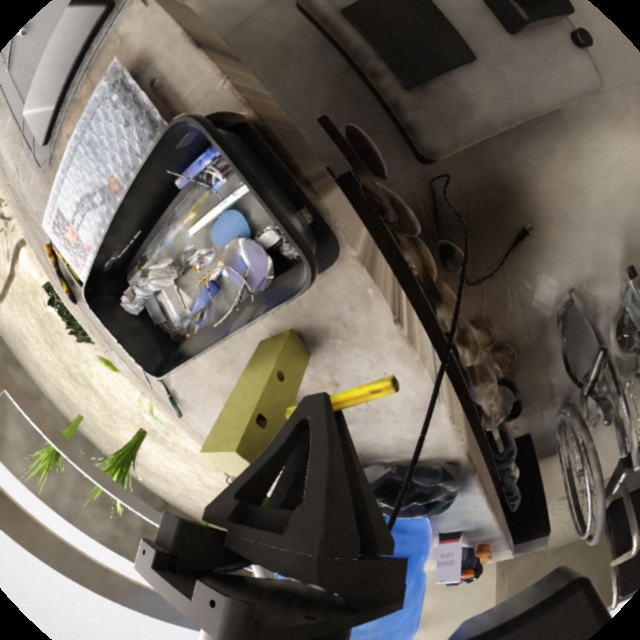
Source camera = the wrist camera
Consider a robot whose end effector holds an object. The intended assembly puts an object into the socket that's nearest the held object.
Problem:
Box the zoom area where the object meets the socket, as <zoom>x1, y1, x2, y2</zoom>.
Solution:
<zoom>220, 380, 320, 480</zoom>
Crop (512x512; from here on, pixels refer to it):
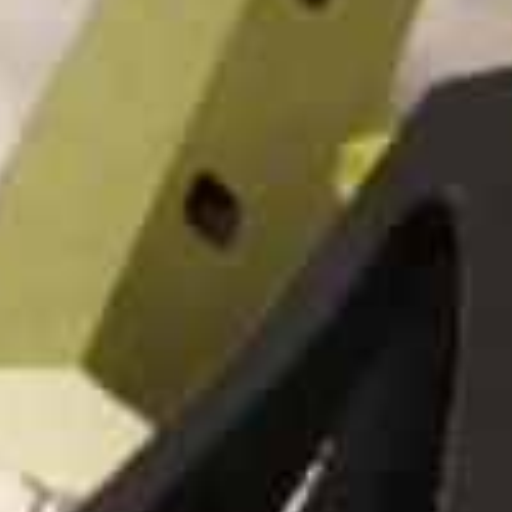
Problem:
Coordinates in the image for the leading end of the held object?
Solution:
(354, 182)
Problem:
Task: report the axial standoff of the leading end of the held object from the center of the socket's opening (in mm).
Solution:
20.8 mm
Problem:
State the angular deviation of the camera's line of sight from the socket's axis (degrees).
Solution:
46 deg
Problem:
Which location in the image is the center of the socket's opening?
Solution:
(212, 210)
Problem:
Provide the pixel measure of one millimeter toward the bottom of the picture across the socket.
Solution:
8.7
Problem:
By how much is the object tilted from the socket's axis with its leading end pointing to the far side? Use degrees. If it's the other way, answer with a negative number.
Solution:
1
